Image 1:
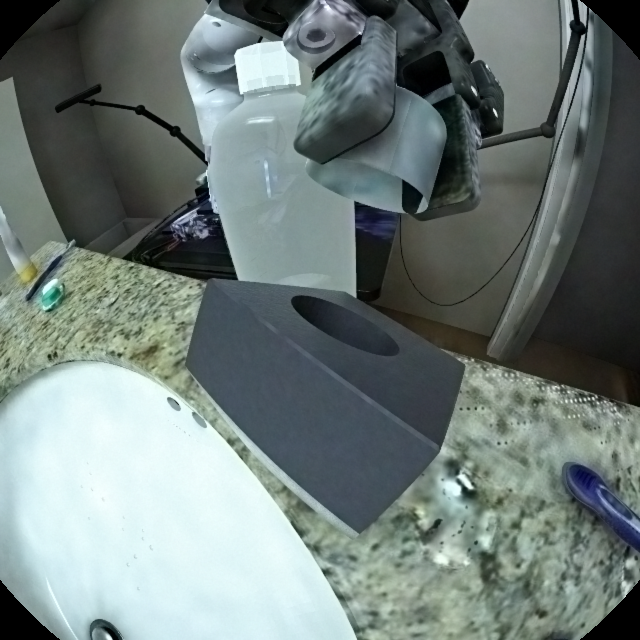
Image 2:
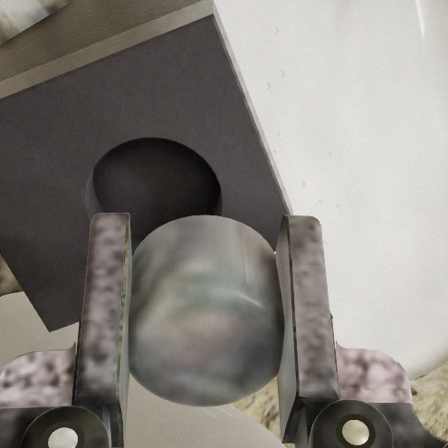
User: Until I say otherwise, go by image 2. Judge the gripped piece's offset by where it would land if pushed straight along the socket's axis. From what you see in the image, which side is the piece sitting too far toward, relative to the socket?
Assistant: The right
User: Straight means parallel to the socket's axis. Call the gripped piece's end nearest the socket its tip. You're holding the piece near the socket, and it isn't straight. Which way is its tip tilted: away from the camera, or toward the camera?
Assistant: toward
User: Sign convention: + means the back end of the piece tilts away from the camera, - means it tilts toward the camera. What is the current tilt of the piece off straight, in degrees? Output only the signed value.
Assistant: +8.7
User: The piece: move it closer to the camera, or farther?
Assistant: Closer
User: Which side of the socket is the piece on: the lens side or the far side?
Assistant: the far side
